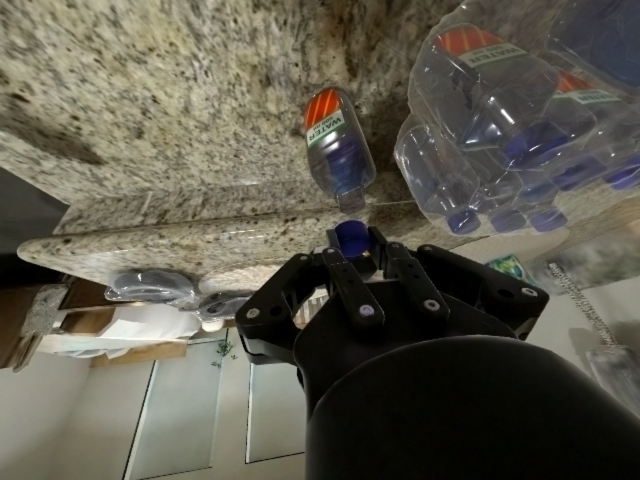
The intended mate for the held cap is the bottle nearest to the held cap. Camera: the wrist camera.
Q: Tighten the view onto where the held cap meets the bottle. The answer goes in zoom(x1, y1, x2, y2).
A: zoom(290, 180, 390, 280)
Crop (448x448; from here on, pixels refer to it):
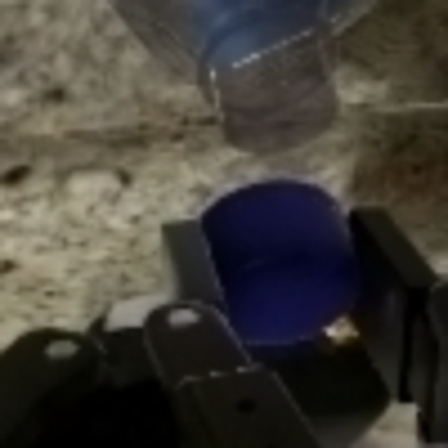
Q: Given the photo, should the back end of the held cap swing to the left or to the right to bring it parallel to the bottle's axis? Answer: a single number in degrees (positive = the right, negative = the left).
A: 0
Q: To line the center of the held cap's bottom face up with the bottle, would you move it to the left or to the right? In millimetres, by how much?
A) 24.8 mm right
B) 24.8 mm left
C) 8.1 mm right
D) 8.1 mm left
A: C
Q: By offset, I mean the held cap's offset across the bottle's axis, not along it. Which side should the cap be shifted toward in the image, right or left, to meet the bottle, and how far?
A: Right, 8.1 mm
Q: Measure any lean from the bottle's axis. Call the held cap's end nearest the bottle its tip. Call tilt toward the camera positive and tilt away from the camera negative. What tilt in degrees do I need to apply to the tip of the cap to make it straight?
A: +10°
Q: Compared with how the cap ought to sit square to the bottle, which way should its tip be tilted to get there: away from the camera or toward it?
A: Toward it
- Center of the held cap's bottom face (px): [267, 233]
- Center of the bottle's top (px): [280, 117]
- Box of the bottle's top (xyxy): [220, 76, 339, 154]
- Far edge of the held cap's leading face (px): [279, 278]
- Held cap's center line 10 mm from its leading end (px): [275, 272]
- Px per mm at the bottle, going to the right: 4.8
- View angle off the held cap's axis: 50°
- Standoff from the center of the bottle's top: 26.7 mm
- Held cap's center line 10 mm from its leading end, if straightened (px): [277, 276]
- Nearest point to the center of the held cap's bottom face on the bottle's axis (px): [307, 222]
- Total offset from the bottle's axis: 8.1 mm
